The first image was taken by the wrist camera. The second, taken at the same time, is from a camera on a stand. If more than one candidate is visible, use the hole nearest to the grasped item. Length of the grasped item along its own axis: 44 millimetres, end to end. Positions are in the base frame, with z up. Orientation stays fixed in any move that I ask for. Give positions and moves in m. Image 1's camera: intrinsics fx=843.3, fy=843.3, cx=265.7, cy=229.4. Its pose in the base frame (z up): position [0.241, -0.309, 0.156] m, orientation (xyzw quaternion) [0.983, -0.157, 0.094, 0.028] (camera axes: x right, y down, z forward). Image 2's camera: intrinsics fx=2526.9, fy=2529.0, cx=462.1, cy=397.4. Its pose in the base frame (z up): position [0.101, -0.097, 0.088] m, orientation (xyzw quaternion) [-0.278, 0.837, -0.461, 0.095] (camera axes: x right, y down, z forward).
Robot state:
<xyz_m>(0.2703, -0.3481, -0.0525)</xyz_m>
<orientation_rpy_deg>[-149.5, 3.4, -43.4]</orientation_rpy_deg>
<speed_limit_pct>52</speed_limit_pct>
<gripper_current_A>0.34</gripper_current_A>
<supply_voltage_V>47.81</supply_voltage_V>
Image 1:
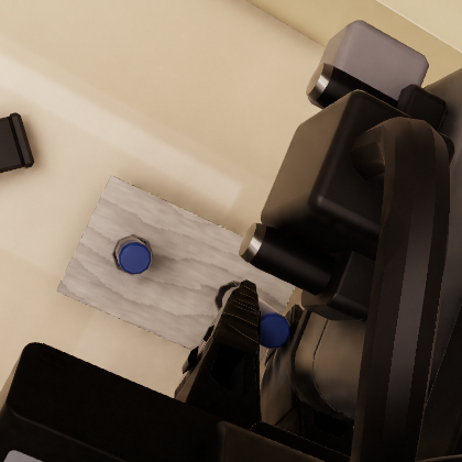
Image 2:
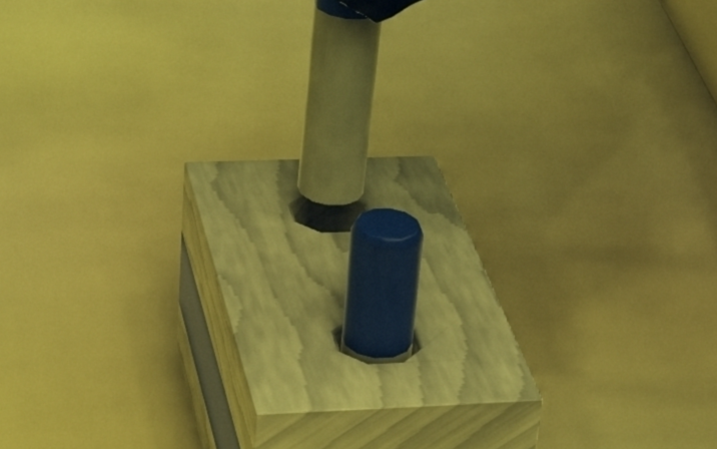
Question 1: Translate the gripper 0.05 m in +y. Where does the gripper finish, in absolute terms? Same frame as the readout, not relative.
(0.2703, -0.2981, -0.0525)
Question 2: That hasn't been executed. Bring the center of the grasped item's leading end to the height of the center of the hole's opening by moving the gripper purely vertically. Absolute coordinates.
(0.2703, -0.3481, -0.0554)
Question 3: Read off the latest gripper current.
0.34 A
